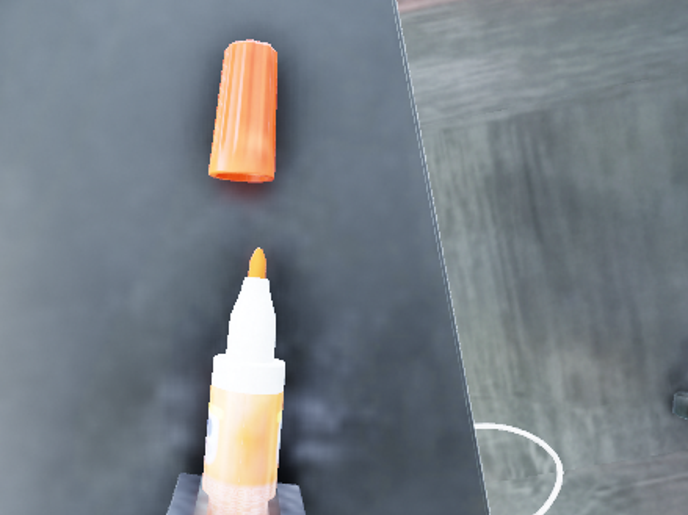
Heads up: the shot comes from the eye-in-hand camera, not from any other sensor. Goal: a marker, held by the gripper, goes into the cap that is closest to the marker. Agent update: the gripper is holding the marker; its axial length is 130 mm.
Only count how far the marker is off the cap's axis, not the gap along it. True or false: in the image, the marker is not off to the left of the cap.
True
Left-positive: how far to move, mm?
5 mm
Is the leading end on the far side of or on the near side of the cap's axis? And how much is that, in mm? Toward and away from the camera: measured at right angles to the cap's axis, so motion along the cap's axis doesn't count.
Can't tell exactly from this view: somewhere between 1 mm to the near side and 10 mm to the far side. A closer look or another angle would help.
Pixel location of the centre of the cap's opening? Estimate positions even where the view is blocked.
(241,177)
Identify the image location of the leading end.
(259,247)
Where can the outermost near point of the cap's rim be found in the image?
(240,173)
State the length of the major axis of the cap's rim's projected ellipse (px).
52 px
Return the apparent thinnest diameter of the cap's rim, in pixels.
7 px
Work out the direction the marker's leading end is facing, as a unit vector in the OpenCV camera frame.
[0.09, -0.99, 0.07]
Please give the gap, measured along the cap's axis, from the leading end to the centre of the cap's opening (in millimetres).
15 mm
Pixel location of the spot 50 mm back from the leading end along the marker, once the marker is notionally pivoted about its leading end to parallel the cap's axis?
(241,464)
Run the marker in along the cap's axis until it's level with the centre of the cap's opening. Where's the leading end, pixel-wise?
(264,181)
